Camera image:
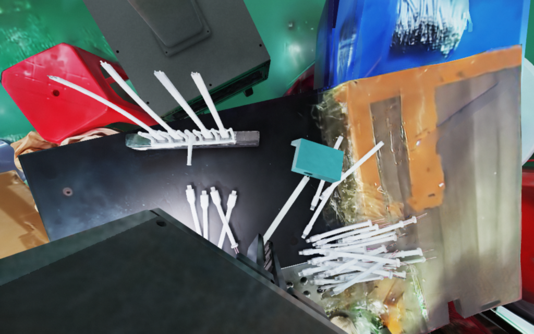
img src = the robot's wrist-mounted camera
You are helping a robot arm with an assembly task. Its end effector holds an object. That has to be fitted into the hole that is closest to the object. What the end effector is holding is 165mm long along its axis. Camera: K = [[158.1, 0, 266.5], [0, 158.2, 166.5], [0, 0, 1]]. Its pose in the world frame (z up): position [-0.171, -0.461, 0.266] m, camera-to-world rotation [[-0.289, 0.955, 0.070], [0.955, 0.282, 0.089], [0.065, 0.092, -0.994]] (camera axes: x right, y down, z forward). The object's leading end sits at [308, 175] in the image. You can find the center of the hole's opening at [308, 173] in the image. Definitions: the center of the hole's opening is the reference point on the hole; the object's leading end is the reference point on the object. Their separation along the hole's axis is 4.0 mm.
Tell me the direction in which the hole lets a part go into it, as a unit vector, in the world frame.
[-0.93, 0.00, -0.37]

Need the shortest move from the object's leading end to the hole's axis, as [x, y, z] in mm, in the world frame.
[1.6, 1.1, -4.2]

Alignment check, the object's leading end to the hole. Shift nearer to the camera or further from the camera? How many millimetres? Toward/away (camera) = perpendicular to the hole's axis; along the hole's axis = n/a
Can't tell exactly from this view: somewhere between 6 mm nearer and 10 mm further. A closer look or another angle would help.

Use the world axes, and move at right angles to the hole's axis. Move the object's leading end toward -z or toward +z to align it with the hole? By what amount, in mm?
Hard to tell from this view: probably between 13 mm -z and 1 mm -z. A closer look or another angle would help.

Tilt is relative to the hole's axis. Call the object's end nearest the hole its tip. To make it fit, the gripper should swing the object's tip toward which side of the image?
Left

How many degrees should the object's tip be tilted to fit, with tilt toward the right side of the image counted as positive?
-22°

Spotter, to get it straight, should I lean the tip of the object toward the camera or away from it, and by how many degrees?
Away from the camera, 7°

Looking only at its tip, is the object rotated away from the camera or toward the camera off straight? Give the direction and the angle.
Toward the camera, 7°

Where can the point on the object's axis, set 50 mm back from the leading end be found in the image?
[284, 212]

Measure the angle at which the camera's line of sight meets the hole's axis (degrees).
72°

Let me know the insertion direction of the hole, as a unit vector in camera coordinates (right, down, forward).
[0.24, -0.92, 0.30]

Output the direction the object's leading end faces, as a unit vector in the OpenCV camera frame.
[0.56, -0.83, 0.08]

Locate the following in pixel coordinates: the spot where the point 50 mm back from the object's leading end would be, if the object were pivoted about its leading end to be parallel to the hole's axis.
[300, 219]

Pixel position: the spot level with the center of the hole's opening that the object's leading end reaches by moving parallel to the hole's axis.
[308, 172]
